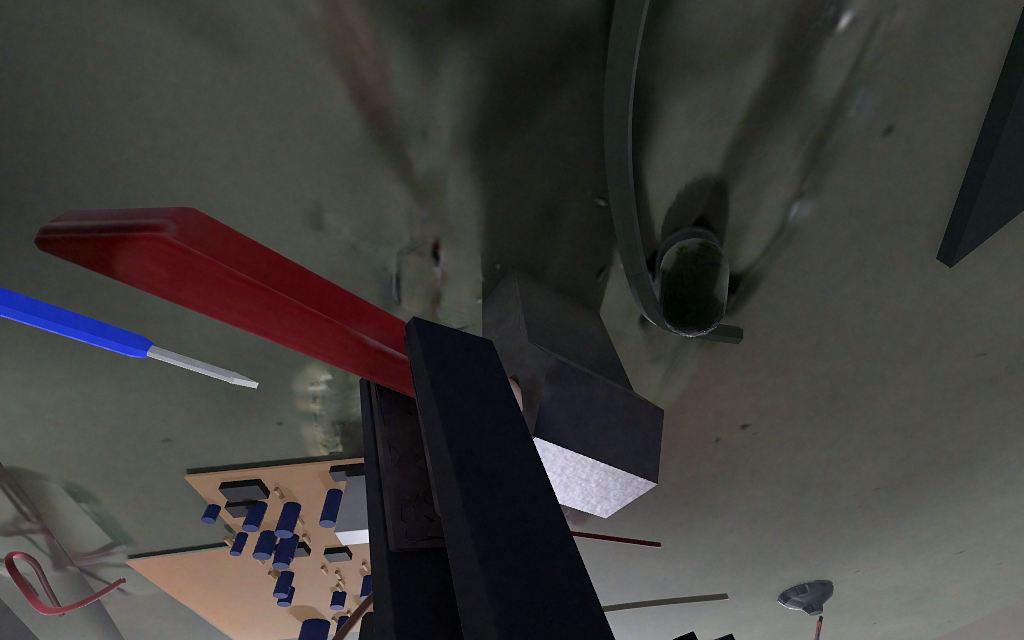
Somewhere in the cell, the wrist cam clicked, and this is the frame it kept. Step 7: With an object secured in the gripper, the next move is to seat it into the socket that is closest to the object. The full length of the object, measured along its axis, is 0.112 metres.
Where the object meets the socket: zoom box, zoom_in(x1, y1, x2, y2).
zoom_in(340, 270, 570, 500)
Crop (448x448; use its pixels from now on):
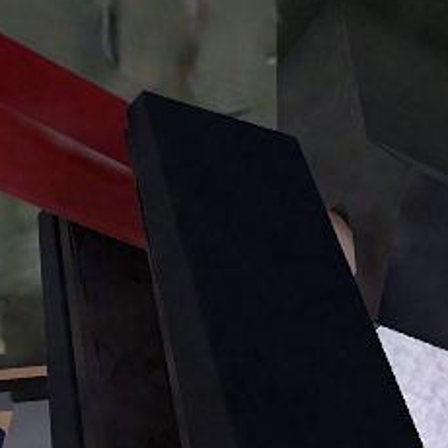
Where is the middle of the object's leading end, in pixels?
[343, 267]
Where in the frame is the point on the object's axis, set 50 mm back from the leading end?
[30, 128]
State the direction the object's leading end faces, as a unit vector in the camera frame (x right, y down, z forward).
[0.81, 0.43, 0.40]
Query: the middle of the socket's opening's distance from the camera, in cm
14.3 cm
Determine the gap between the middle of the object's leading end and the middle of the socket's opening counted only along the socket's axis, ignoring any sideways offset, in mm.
0.3 mm
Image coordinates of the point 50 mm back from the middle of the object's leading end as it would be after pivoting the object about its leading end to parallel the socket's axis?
[26, 137]
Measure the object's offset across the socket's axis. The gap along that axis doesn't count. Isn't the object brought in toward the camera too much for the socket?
Yes
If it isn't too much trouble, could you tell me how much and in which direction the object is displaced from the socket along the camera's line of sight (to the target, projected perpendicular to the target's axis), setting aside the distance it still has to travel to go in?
9.0 mm toward the camera
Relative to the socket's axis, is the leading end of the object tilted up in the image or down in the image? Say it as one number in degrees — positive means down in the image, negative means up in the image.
1
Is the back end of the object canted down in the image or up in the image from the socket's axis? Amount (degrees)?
Up, 1°
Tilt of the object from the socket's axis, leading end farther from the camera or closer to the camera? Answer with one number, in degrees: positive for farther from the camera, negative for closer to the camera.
0
